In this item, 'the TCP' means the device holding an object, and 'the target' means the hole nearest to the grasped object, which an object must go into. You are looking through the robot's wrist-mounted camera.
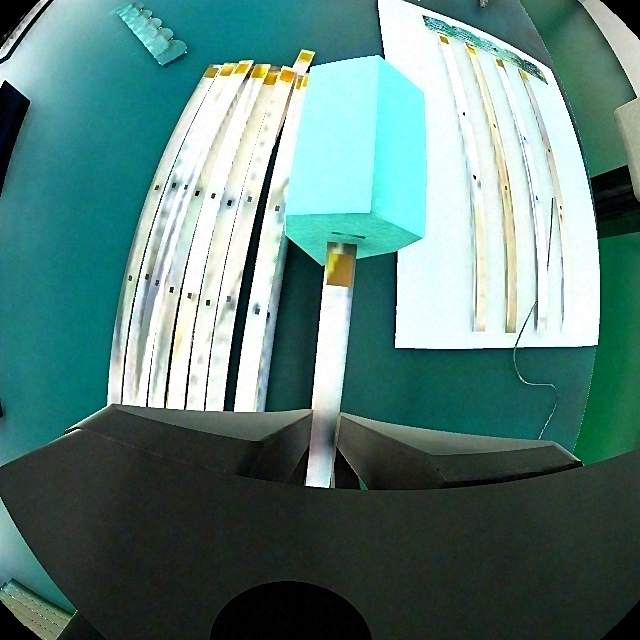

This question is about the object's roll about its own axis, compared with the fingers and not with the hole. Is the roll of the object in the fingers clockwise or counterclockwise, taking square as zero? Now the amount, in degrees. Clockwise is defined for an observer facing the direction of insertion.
2 deg clockwise
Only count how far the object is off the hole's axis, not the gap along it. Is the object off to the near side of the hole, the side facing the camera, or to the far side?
far
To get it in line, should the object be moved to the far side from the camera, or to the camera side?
To the camera side, 6 mm.
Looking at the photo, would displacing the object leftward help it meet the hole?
No
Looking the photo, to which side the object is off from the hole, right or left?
Left
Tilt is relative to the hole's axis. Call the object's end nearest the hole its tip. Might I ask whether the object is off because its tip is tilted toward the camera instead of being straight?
Yes
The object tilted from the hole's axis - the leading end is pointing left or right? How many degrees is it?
1 deg left
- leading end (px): [342, 243]
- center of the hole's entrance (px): [349, 235]
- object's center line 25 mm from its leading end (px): [334, 325]
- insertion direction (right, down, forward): [0.11, -0.99, -0.03]
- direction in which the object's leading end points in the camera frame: [0.09, -0.99, -0.12]
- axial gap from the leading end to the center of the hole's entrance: 1 mm
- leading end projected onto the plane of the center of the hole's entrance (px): [342, 239]
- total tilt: 5 deg
